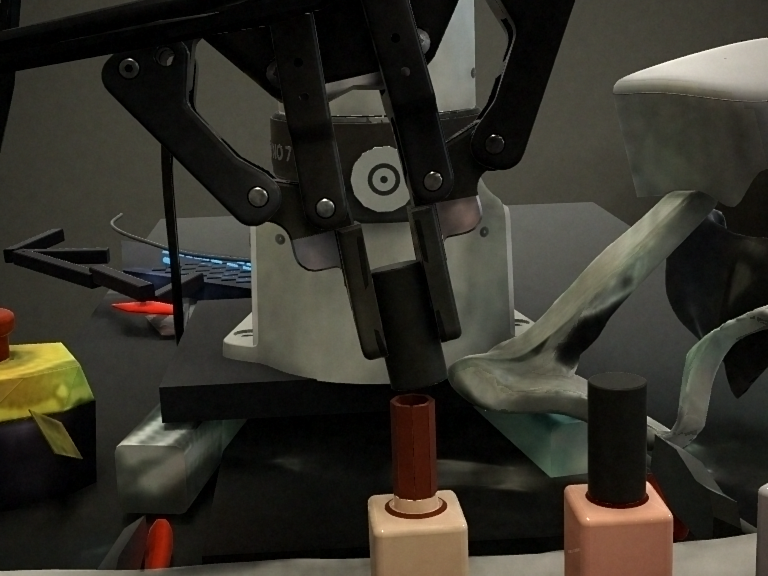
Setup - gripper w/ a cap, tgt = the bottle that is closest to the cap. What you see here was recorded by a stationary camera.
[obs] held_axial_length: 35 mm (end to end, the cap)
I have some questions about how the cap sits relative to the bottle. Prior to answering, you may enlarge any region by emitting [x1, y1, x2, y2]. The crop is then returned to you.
[300, 240, 510, 450]
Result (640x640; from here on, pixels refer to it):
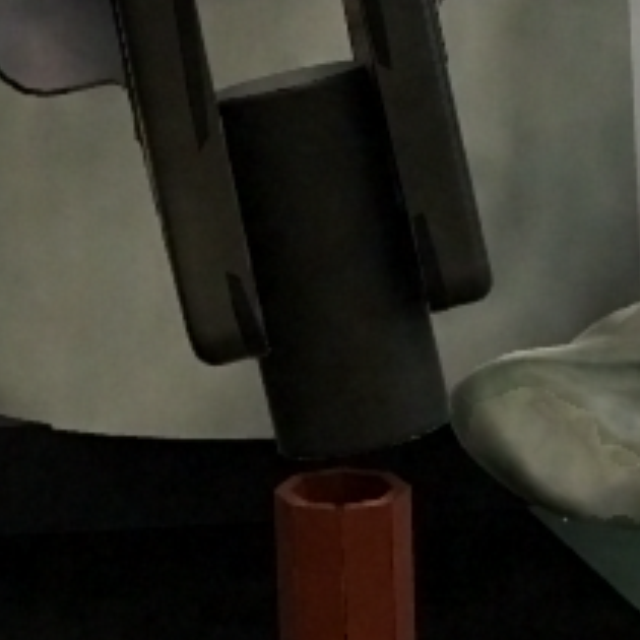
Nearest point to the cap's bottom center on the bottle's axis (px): x=340, y=450
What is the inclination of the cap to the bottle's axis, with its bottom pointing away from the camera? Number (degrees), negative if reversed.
-6
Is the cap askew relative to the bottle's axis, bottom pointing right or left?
Right
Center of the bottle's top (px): x=342, y=488
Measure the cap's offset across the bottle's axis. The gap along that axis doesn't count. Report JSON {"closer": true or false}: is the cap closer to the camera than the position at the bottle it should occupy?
{"closer": false}
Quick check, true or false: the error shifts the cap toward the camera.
False
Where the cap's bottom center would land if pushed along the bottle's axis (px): x=367, y=472
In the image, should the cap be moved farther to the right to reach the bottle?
No
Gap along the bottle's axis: 3.8 mm
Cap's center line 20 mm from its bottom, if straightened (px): x=358, y=229
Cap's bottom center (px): x=365, y=434
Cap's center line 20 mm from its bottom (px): x=318, y=230
